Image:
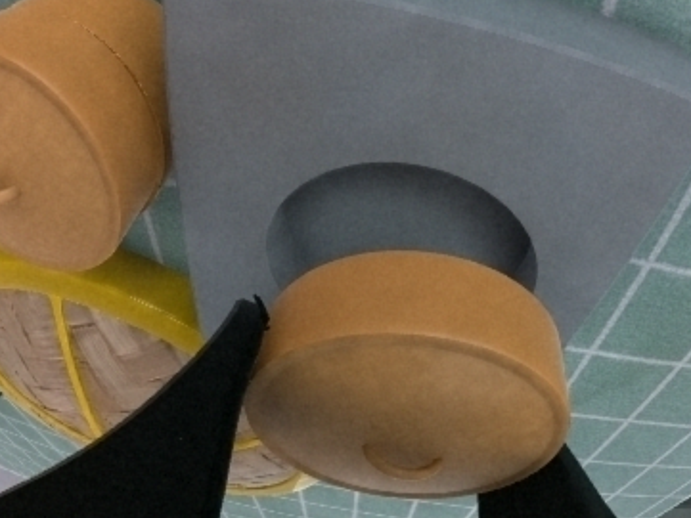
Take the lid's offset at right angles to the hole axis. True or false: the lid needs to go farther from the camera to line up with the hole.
False

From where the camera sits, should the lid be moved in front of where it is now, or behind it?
in front

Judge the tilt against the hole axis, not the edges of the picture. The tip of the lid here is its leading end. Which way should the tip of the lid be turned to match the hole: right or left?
Right

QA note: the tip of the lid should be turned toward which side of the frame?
Right

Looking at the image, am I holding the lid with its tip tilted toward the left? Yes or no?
Yes

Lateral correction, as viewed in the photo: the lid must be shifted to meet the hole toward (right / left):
Left

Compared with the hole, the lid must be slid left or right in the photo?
Left

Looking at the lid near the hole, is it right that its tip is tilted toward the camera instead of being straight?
No

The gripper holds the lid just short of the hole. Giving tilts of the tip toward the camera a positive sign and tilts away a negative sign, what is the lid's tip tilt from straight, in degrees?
-4°

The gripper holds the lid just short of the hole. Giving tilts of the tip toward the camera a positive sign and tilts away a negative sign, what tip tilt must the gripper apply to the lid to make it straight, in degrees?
+4°
